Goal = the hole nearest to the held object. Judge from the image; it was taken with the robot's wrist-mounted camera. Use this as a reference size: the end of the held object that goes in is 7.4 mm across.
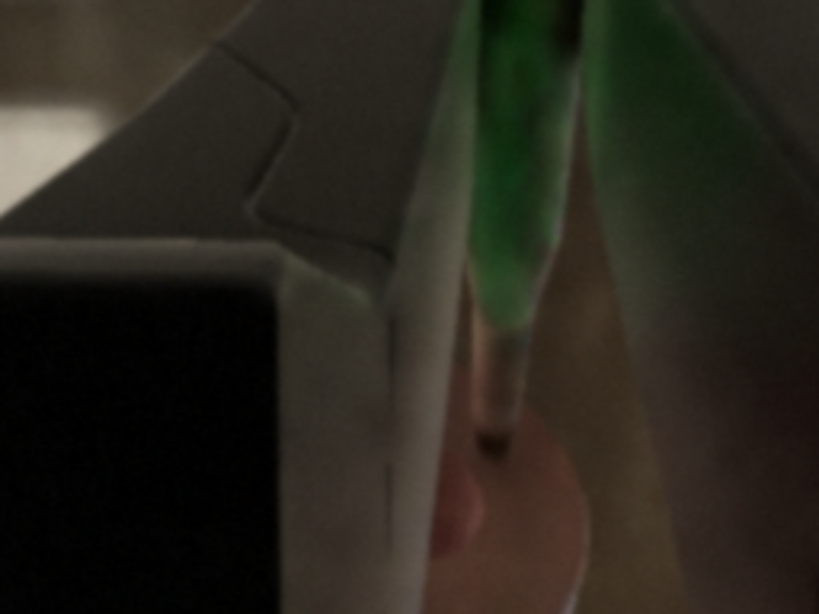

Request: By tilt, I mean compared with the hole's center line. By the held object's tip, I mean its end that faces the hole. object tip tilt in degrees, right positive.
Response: 7

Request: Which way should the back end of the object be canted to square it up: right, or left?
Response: It should be canted right.

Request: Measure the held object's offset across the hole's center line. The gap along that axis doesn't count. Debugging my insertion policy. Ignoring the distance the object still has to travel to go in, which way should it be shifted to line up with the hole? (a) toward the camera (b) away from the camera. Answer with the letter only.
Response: a

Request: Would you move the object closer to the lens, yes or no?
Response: Yes

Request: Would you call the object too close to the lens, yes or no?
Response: No

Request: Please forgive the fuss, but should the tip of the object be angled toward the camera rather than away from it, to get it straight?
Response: Yes

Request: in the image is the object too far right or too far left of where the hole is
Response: too far right

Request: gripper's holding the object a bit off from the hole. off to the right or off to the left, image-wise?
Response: to the right

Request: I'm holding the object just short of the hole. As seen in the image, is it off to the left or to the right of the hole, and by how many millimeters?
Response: To the right, 5 mm
